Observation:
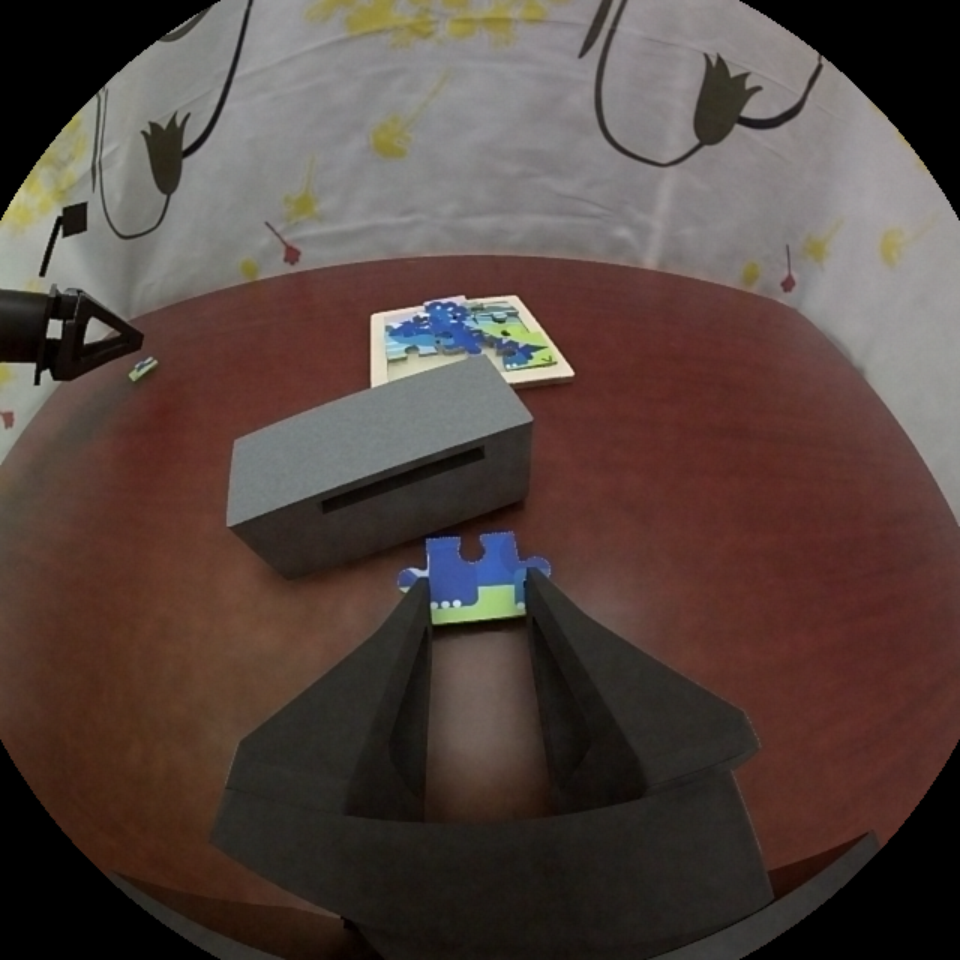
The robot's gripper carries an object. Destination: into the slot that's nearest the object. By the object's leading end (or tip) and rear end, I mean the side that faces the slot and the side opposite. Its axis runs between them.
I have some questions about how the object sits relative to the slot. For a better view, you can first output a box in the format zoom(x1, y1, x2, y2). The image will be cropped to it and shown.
zoom(240, 280, 610, 650)
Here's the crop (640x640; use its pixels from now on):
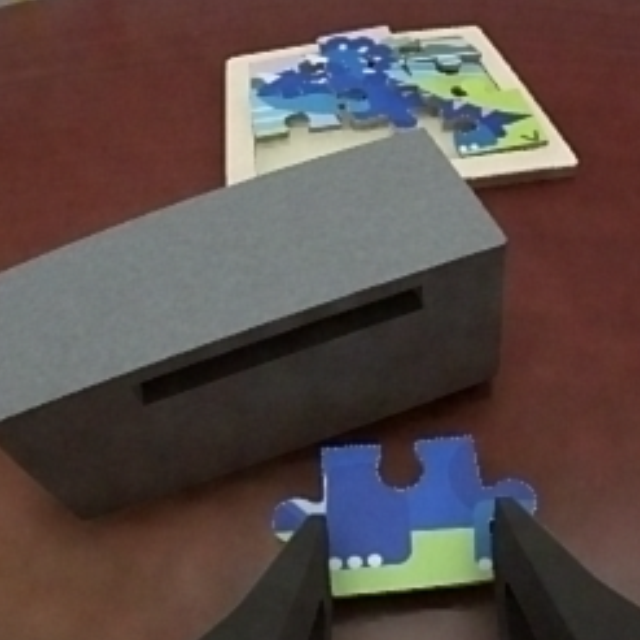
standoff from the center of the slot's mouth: 1.13 cm
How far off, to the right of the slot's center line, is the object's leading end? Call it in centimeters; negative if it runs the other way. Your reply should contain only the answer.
1.37
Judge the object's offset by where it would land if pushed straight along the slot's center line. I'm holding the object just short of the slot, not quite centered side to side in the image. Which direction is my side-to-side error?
Rightward.
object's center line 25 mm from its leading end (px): (412, 567)
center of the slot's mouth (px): (278, 346)
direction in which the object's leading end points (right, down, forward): [-0.13, -0.79, 0.60]
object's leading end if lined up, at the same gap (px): (295, 397)
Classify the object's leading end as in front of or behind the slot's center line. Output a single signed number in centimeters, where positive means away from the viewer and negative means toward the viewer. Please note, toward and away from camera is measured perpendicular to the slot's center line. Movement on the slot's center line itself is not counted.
2.71
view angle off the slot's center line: 50°
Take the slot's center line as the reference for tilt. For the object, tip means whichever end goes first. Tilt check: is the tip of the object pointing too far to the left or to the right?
right
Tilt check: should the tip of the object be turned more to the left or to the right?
left
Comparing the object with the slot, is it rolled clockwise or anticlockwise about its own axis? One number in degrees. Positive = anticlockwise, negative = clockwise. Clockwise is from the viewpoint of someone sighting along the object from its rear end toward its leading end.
-6
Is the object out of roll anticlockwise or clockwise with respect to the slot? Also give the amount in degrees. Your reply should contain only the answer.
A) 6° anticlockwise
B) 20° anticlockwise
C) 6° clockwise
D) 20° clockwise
C
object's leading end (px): (397, 445)
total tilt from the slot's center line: 14°
